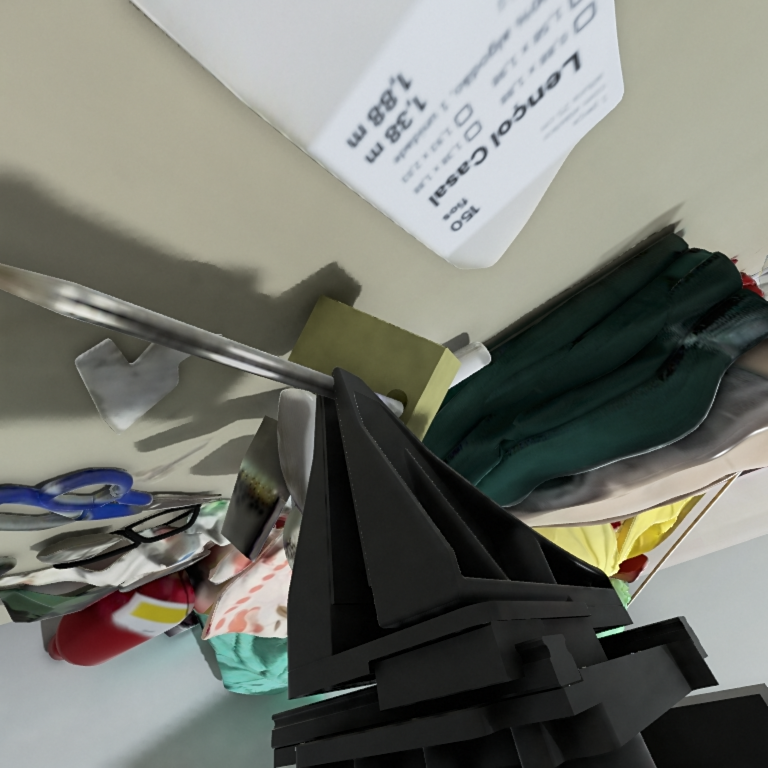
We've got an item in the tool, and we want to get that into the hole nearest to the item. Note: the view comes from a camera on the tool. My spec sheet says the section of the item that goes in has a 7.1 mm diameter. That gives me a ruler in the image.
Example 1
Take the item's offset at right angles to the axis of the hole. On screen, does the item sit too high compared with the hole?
No

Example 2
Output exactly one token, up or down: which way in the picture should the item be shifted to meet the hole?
up

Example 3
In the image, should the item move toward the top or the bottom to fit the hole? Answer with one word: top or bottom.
top

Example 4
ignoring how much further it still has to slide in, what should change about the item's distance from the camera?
make it farther

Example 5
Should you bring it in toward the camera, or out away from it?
Out away from it

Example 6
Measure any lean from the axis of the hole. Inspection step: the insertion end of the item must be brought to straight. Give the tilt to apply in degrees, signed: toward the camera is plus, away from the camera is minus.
-19°
